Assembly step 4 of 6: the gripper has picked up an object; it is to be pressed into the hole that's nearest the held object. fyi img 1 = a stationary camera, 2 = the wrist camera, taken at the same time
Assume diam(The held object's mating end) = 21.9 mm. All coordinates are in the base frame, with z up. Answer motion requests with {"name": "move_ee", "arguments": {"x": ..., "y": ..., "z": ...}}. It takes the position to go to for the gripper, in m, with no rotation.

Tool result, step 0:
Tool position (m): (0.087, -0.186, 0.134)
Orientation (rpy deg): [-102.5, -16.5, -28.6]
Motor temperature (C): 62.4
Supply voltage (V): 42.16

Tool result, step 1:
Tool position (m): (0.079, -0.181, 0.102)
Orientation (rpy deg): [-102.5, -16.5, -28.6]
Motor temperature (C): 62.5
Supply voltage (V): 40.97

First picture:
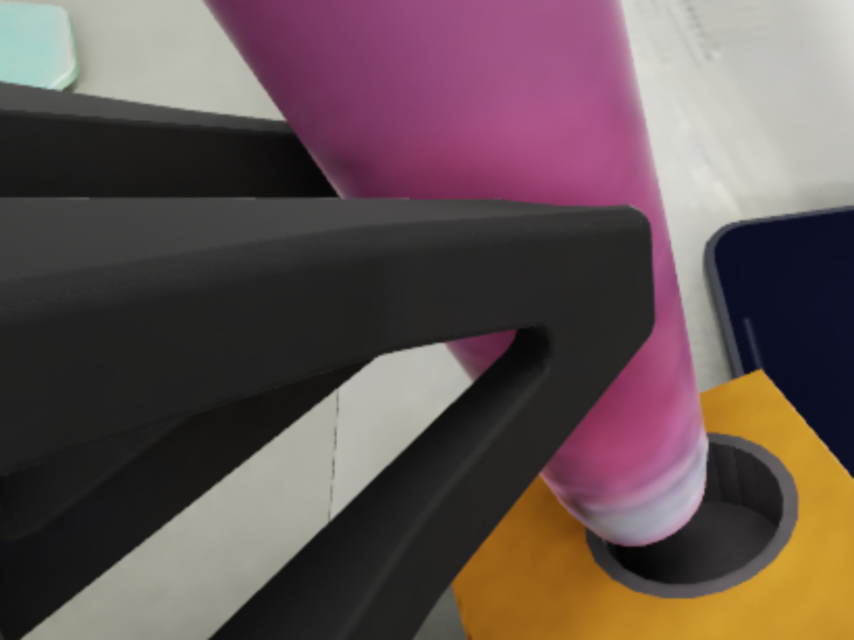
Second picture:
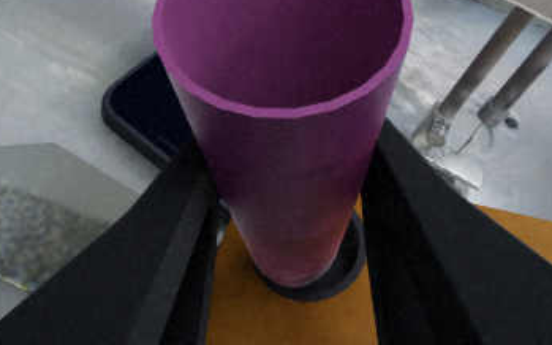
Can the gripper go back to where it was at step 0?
{"name": "move_ee", "arguments": {"x": 0.087, "y": -0.186, "z": 0.134}}

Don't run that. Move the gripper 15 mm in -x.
{"name": "move_ee", "arguments": {"x": 0.064, "y": -0.181, "z": 0.102}}
